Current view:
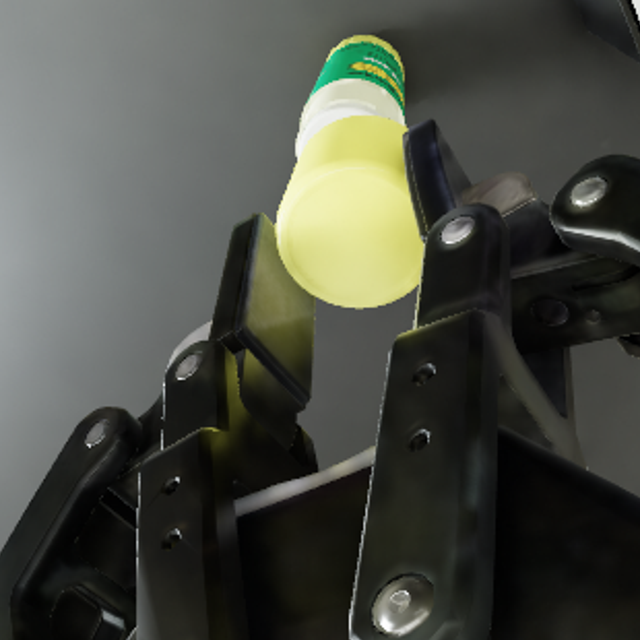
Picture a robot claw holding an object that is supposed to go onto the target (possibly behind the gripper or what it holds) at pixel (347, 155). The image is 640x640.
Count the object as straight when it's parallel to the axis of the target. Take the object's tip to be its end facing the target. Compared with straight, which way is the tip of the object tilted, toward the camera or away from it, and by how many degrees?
Toward the camera, 3°

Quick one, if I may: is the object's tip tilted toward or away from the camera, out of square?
Toward

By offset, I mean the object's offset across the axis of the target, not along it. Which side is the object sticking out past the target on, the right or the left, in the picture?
right

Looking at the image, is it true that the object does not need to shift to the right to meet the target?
Yes

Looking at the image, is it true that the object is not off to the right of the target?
No

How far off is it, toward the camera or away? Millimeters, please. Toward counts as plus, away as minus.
+3.2 mm

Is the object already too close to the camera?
Yes

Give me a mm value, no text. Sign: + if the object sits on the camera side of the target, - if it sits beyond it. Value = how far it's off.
3.2
